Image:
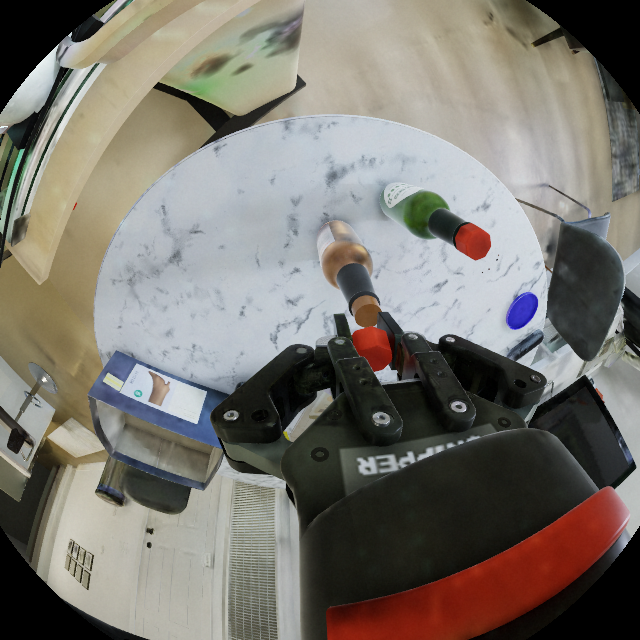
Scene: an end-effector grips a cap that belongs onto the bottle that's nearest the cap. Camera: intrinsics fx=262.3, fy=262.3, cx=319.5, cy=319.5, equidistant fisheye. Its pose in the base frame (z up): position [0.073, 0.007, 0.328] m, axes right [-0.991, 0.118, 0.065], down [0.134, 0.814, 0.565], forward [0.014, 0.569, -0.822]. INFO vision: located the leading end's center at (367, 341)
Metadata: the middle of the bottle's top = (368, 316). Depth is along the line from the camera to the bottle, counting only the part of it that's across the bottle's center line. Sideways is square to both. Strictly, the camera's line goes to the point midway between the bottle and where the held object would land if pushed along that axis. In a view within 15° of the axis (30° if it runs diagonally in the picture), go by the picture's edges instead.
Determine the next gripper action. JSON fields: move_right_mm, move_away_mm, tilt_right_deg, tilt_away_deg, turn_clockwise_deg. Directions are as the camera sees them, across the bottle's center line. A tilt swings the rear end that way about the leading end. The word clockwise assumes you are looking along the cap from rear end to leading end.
{"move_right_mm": 6.3, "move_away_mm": 9.6, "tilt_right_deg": 3, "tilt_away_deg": -6, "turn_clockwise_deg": 0}
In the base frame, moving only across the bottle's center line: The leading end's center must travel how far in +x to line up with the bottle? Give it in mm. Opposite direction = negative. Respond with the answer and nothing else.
-8.6
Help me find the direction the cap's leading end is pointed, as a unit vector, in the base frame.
[-0.02, -0.11, -0.99]
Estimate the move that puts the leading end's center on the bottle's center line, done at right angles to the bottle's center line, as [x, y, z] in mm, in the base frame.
[-8.6, 7.6, 0.0]
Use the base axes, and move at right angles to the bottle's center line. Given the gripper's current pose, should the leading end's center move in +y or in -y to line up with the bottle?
+y
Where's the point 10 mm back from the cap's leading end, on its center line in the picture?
(370, 354)
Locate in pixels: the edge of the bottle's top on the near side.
(364, 304)
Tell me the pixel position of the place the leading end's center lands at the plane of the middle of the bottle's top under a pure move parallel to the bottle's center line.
(356, 308)
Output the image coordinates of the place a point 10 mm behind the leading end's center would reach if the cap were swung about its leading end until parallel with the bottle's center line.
(371, 353)
